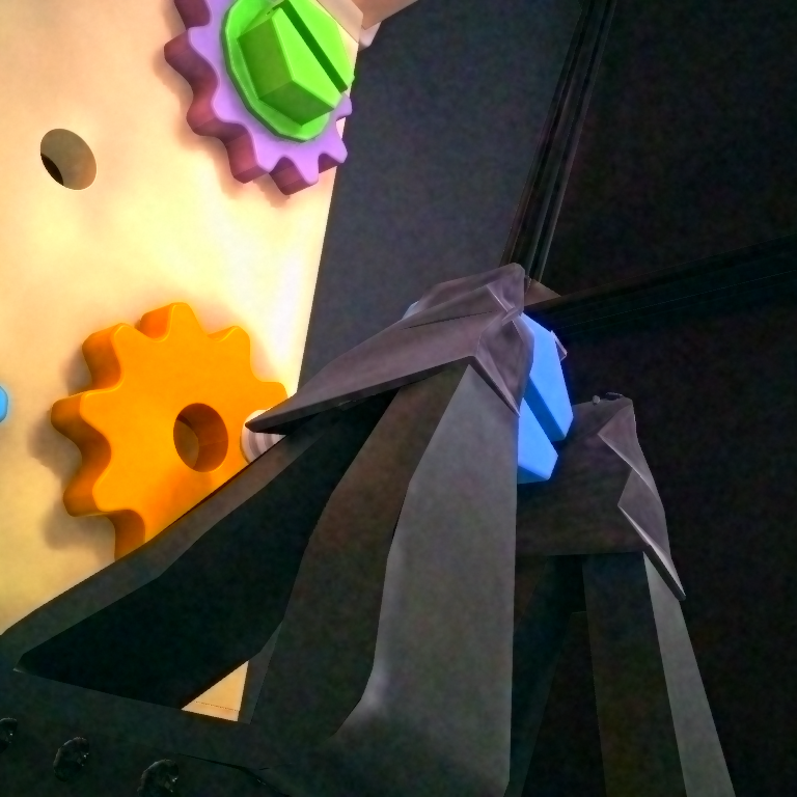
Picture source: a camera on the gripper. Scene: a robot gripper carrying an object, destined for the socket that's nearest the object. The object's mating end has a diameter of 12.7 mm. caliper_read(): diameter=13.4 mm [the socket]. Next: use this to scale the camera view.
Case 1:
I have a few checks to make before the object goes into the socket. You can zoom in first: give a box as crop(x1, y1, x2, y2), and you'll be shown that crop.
crop(120, 350, 290, 520)
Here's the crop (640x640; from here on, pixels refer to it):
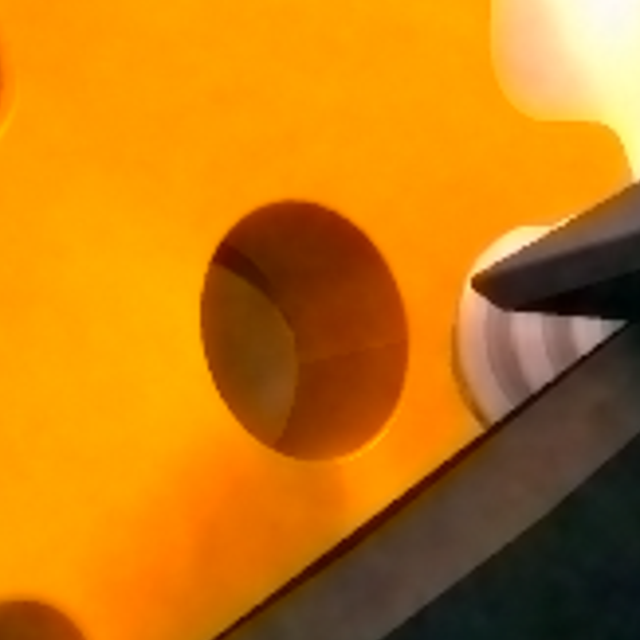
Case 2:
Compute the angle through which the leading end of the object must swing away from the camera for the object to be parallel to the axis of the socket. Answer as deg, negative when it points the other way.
-2
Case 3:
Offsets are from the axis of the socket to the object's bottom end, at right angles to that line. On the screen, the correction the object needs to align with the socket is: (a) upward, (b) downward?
(a) upward
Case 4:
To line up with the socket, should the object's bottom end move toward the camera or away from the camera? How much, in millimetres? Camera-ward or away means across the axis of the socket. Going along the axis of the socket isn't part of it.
3 mm toward
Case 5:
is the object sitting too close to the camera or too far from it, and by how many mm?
too far from the camera, 3 mm
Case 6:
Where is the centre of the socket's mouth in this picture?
(308,330)
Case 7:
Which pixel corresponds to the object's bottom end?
(521,335)
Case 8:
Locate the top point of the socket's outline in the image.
(279,201)
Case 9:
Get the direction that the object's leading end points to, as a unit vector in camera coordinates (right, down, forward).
[-0.77, 0.16, 0.62]
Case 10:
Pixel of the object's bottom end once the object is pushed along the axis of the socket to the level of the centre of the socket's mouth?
(358,370)
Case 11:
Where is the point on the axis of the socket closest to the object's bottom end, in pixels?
(471,292)
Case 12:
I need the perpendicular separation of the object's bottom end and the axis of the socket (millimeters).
4
